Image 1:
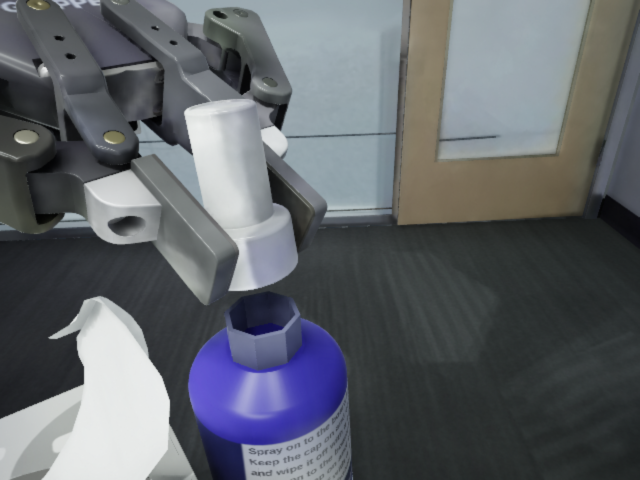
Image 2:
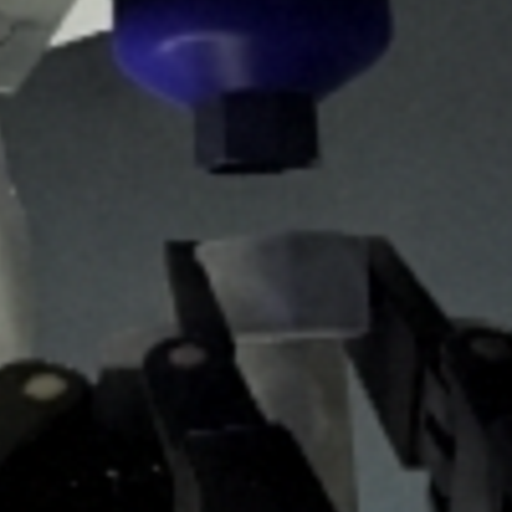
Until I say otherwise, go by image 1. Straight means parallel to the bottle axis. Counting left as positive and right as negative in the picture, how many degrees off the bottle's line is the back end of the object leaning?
3°
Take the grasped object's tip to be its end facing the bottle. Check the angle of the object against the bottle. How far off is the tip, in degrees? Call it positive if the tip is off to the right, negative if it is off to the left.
+3°
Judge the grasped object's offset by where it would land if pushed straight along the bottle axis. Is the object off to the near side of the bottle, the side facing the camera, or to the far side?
far
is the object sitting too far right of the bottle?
no
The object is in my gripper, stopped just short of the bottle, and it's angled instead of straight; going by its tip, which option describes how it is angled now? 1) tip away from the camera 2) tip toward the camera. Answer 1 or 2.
2
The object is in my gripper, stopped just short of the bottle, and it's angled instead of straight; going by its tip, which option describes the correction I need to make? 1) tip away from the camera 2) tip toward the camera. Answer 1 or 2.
1
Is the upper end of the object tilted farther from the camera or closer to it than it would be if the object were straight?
farther
